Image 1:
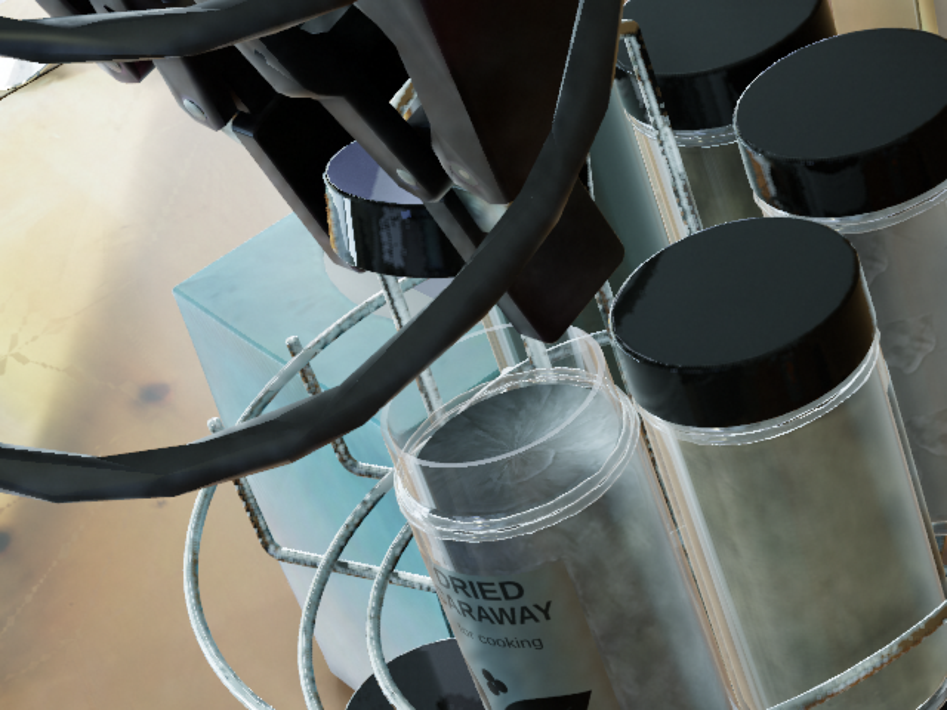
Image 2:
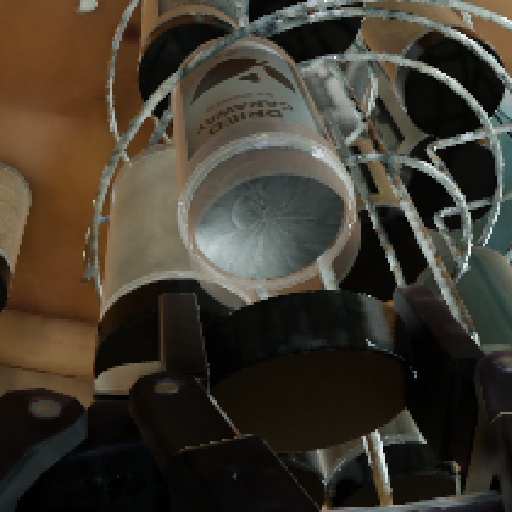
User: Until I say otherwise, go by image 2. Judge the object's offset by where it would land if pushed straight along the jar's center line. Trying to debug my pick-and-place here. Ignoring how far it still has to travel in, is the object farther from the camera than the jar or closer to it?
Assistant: Farther

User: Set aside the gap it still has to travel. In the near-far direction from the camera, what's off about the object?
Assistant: It's too far from the camera.

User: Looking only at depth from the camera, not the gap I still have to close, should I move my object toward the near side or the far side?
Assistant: Toward the near side.

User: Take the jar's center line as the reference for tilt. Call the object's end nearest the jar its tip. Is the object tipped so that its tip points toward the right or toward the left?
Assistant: Its tip points toward the right.

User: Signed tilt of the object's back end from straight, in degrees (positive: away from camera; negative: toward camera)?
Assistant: +16°

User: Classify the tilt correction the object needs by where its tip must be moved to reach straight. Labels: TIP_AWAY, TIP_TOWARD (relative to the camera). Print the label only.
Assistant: TIP_AWAY

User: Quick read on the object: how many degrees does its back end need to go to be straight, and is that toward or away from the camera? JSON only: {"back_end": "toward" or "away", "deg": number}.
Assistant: {"back_end": "toward", "deg": 16}
